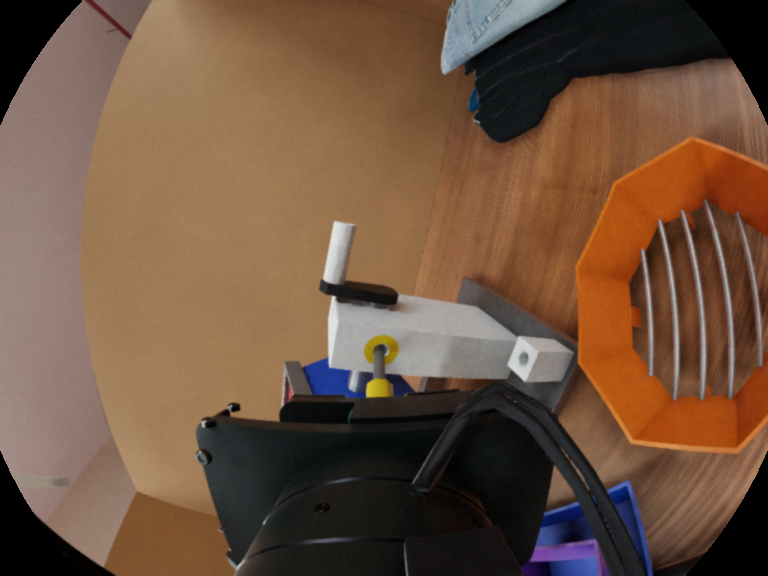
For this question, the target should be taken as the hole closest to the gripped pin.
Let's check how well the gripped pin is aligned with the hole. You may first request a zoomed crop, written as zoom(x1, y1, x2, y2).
zoom(330, 300, 430, 400)
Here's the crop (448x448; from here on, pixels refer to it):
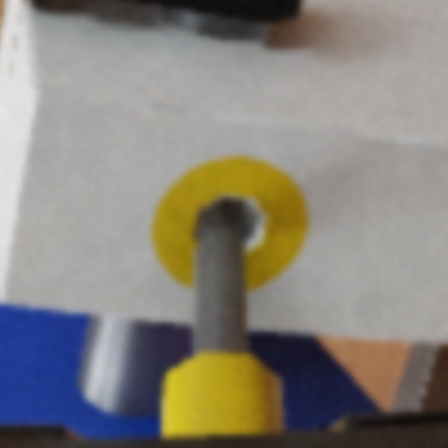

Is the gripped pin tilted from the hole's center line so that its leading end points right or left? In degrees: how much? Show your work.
Leading end at (219, 232)
30 mm back along its center line: (221, 361)
If it were straight, that would be at (255, 333)
The difference has a component of 42.1 px left
At about 6.98 px/mm, that's 42.1 / 6.98 = 6.0 mm
Its tail end leans asin(6.0 / 30) = 12° that way, so its leading end points right
Answer: 12 degrees right

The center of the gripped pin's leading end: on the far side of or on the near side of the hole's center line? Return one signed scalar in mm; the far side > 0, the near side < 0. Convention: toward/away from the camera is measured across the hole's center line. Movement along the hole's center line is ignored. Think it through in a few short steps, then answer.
Leading end at (219, 232), hole at (230, 228)
Gap along the axis ≈ 1.2 mm
Pushed straight in, it lands at (218, 229)
Its miss has a component of 3.3 px to the near side
Scale that way ≈ 5.23 px/mm
Offset = 3.3 / 5.23 = 0.6 mm
Answer: -0.6

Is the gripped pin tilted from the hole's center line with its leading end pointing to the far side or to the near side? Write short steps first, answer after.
Leading end at (219, 232)
30 mm back along its center line: (221, 361)
If it were straight, that would be at (255, 333)
The difference has a component of 18.5 px to the far side
At about 5.6 px/mm, that's 18.5 / 5.6 = 3.3 mm
Its tail end leans asin(3.3 / 30) = 6° that way, so its leading end points to the near side
Answer: Near side
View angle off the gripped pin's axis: 39 degrees
